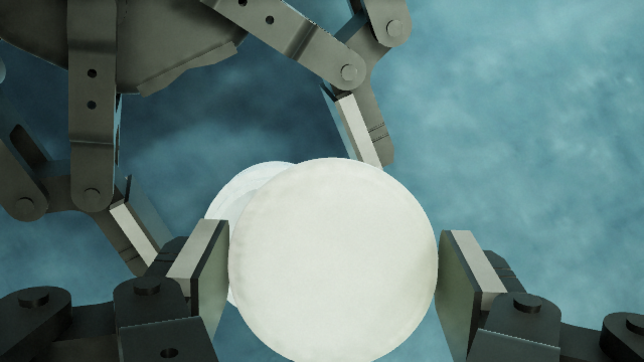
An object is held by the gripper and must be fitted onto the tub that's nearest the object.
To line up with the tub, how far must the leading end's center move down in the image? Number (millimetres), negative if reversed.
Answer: 2.0
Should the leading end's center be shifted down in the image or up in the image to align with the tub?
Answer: down
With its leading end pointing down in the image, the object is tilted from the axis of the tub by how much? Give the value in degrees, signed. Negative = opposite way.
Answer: 4
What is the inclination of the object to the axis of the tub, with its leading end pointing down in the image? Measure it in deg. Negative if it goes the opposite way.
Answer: 4
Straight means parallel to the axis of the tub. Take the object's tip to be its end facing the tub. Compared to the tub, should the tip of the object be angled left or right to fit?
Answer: Left.
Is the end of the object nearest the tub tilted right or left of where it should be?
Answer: right
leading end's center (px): [332, 258]
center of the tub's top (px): [277, 249]
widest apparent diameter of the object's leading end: 201 px
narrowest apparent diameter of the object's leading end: 198 px
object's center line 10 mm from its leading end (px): [333, 265]
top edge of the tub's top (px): [276, 178]
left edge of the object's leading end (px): [231, 258]
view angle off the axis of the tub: 13 degrees
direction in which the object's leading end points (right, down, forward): [-0.01, -0.05, 1.00]
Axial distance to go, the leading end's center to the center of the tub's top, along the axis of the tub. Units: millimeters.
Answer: Can't tell exactly from nearly end-on: roughly 12 to 32 mm. A side view would help.
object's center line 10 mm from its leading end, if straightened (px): [336, 267]
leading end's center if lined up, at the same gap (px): [277, 266]
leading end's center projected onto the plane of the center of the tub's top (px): [325, 242]
